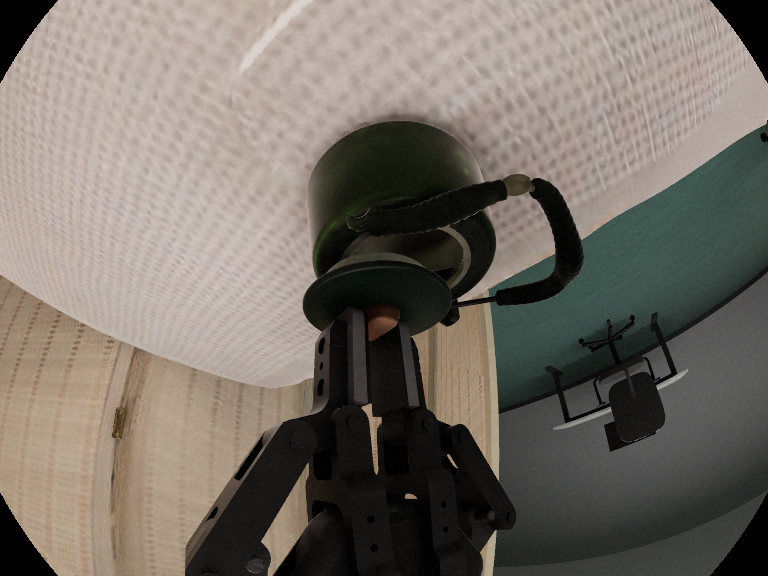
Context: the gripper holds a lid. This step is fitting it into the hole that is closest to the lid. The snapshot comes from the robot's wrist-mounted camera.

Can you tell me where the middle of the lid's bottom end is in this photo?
(376,286)
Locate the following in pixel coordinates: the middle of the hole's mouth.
(406,269)
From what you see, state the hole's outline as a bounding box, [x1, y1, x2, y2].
[347, 226, 464, 302]
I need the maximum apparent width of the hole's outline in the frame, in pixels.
119 px
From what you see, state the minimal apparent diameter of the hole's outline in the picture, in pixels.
75 px
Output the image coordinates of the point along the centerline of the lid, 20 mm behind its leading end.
(378,327)
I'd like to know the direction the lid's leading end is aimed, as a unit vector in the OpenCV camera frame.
[-0.06, -0.83, 0.56]
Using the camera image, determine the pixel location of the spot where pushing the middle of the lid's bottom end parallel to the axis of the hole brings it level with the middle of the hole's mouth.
(375,272)
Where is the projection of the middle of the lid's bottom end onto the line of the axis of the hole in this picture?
(408,283)
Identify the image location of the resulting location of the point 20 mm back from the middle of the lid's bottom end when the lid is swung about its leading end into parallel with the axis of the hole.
(378,326)
